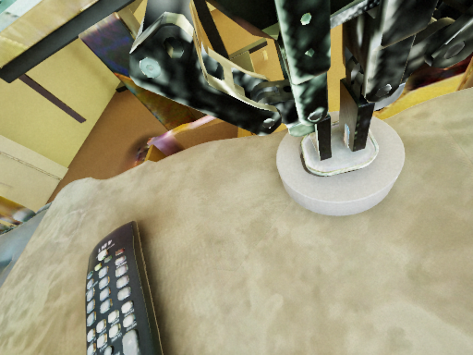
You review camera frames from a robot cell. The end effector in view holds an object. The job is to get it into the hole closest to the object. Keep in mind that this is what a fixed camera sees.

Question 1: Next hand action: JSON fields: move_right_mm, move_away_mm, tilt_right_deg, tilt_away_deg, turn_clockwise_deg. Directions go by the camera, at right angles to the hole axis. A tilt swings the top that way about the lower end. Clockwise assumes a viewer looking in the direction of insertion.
{"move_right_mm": -2.0, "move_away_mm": 4.9, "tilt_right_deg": 2, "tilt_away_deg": 5, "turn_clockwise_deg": 0}
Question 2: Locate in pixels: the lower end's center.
(335, 148)
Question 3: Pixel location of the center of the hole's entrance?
(332, 150)
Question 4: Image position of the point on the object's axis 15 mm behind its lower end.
(335, 133)
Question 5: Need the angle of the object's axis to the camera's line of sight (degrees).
33 degrees
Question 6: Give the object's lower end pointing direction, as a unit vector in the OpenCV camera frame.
[0.41, 0.42, 0.81]
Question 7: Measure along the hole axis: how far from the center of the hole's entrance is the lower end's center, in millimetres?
9 mm
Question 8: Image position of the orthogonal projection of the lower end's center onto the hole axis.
(332, 142)
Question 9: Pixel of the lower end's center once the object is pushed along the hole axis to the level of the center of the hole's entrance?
(335, 156)
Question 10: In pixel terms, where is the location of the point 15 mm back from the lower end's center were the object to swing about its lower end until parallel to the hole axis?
(336, 131)
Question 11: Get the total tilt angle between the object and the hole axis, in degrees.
6 degrees
